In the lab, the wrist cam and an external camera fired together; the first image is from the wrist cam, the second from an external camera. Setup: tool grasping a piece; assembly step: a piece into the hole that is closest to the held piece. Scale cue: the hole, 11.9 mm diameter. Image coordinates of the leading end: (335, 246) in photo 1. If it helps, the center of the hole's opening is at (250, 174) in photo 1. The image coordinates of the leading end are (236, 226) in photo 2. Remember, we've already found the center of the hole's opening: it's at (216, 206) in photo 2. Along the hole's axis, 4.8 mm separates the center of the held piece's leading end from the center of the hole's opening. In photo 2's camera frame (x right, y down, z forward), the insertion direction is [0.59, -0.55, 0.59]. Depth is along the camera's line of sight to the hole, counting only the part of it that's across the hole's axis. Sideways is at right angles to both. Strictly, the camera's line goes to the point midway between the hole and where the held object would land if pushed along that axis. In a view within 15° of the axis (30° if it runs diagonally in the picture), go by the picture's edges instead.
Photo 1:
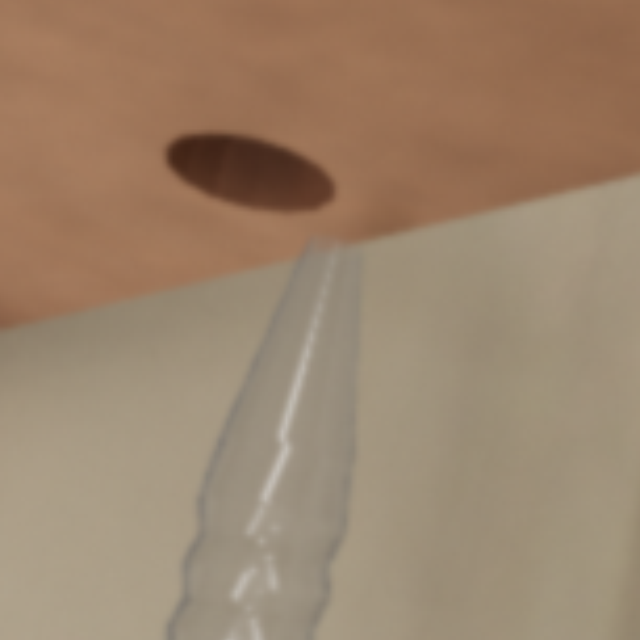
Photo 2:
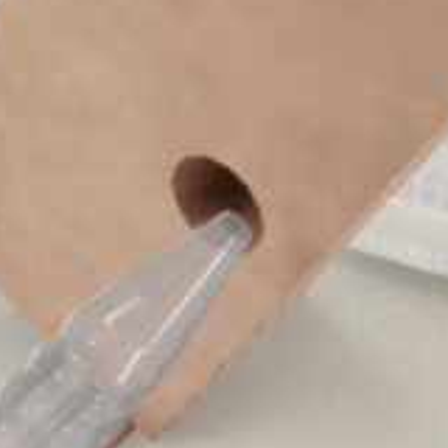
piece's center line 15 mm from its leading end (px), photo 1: (282, 470)
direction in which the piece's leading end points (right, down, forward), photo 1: [0.21, -0.93, 0.31]
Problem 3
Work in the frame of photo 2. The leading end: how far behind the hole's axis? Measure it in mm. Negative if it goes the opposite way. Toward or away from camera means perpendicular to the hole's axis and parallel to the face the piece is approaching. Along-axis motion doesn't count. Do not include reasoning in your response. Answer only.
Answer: -7
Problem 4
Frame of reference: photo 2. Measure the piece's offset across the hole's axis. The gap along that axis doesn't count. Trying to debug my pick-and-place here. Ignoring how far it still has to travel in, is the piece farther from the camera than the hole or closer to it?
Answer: Closer
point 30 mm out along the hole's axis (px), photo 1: (139, 613)
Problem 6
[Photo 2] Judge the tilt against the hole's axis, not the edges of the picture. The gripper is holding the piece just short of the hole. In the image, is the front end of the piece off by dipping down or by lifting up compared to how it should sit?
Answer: up
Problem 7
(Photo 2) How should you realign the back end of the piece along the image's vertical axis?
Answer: Tilt it up
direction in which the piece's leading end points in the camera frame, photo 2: [0.58, -0.62, 0.53]
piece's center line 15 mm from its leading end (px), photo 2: (133, 331)
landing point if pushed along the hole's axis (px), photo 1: (351, 179)
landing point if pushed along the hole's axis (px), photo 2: (266, 199)
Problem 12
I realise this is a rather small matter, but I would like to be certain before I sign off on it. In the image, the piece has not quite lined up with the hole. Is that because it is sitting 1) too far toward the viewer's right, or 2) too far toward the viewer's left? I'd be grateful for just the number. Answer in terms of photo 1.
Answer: 1
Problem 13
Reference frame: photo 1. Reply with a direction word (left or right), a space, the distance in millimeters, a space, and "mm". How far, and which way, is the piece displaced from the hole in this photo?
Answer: right 7 mm
